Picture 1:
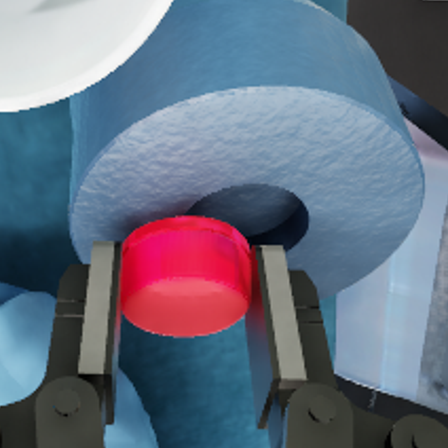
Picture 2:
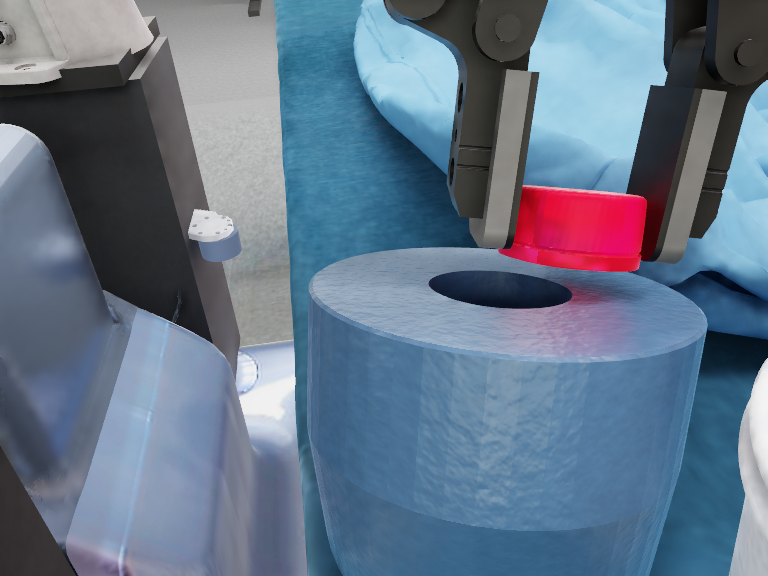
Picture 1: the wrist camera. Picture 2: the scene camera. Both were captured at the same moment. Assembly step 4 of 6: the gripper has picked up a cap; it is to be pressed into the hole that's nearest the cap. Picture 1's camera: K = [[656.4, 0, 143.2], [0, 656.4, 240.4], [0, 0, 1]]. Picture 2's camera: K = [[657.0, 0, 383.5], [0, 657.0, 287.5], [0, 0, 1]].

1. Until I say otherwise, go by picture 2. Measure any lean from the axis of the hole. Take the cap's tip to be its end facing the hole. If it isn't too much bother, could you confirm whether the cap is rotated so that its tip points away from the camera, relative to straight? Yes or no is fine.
No

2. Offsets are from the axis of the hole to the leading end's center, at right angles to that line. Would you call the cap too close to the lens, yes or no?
No

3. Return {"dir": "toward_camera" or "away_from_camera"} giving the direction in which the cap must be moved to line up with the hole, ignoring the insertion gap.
{"dir": "toward_camera"}

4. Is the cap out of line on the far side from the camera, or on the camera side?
On the far side from the camera, 4.9 mm.

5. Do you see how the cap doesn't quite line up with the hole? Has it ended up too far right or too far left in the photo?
It's ended up too far right.

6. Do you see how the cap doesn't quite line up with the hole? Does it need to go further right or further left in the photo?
It needs to go further left.

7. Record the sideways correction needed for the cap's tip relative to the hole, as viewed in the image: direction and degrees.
Right, 2°
